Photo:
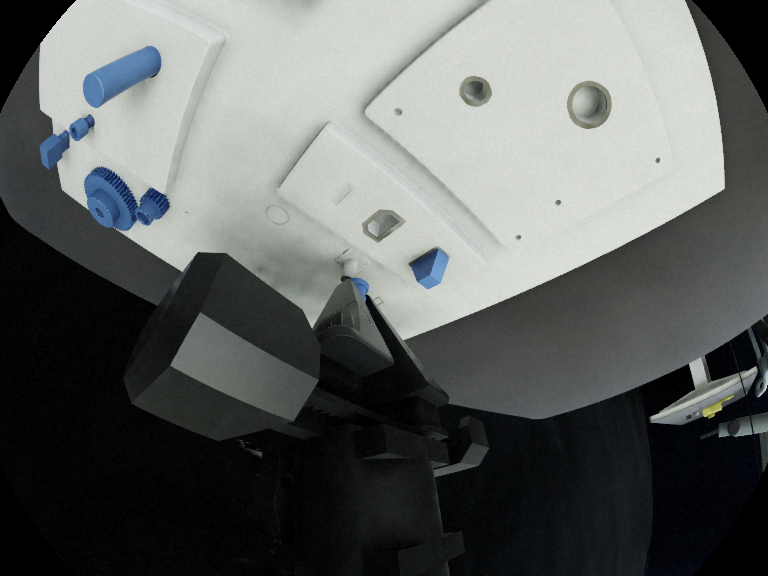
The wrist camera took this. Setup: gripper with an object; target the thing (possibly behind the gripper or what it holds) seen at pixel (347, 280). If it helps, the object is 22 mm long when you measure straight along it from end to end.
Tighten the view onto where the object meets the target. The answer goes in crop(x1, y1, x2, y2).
crop(320, 240, 420, 340)
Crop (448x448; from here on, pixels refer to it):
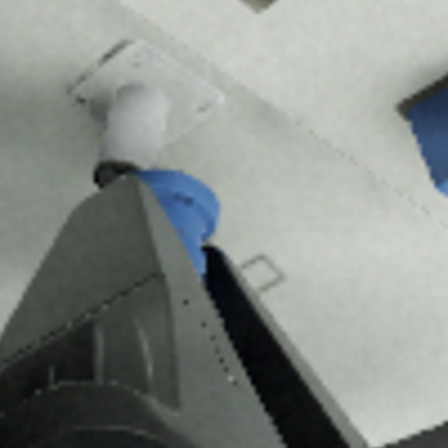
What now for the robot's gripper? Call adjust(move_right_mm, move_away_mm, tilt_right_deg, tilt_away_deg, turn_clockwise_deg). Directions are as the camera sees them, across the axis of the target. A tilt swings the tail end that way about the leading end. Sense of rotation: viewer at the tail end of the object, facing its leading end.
adjust(-7.1, 3.0, 0, -2, 0)
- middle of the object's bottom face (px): x=169, y=198
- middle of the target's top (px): x=120, y=181
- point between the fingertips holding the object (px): x=162, y=229
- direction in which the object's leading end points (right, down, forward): [0.14, -0.81, 0.57]
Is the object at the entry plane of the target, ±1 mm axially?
no
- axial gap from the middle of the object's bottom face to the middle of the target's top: 3 mm
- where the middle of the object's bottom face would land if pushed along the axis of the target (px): x=173, y=180
